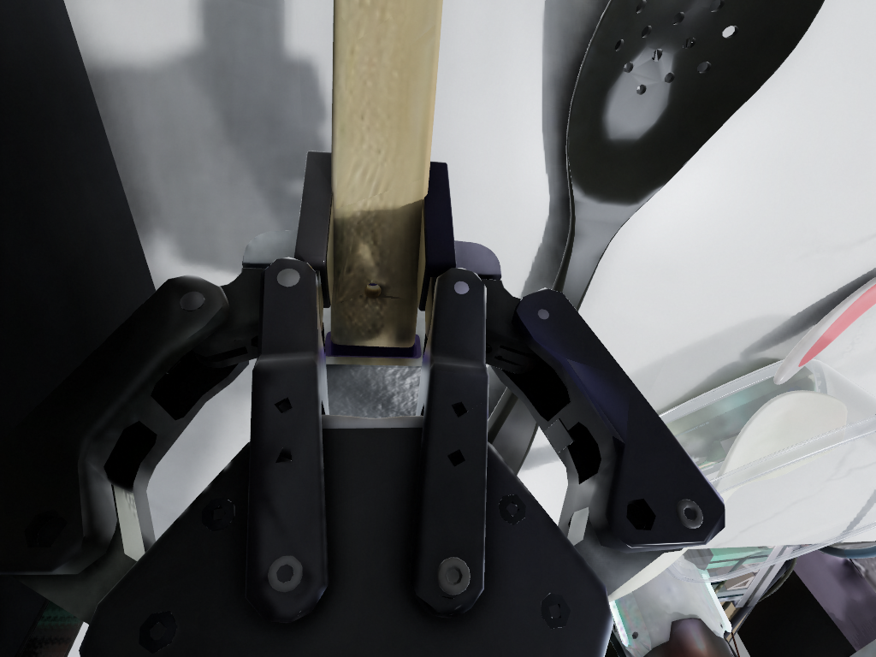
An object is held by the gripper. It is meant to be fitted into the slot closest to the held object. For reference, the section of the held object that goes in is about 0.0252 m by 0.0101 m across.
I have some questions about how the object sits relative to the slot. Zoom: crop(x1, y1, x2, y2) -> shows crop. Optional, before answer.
crop(130, 60, 540, 470)
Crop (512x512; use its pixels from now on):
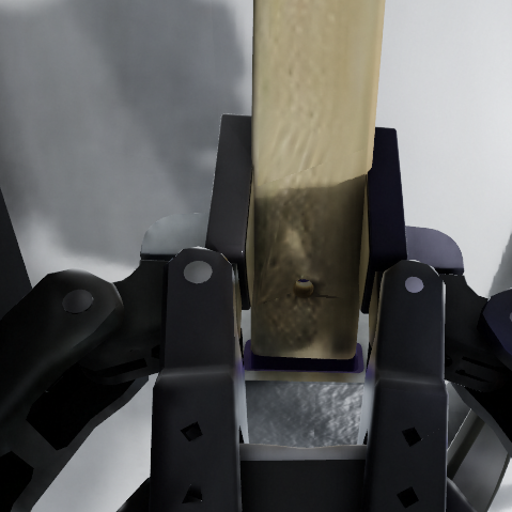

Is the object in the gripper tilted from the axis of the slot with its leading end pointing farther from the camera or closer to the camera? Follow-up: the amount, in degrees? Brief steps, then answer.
If it were straight, the object would be seen about 53° from end-on
It's seen about 61° from end-on
Its back end leans 61 - 53 = 8° farther from the camera, so its leading end points closer to the camera
So: closer, 8°

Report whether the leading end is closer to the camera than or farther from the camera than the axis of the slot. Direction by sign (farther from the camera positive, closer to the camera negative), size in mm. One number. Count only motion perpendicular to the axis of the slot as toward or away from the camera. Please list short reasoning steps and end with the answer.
Leading end at (303, 350), slot at (304, 355)
Gap along the axis ≈ 1.2 mm
Pushed straight in, it lands at (303, 354)
Its miss has a component of 1.1 px farther from the camera
Scale that way ≈ 2.45 px/mm
Offset = 1.1 / 2.45 = 0.4 mm
So: +0.4
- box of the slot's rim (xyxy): [247, 340, 359, 371]
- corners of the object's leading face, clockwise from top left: (254, 339), (352, 343), (355, 362), (251, 359)
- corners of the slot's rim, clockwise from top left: (251, 340), (356, 343), (359, 371), (247, 369)
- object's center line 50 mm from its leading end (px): (314, 142)
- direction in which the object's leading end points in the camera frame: [-0.11, 0.89, 0.45]
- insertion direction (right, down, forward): [-0.12, 0.81, 0.57]
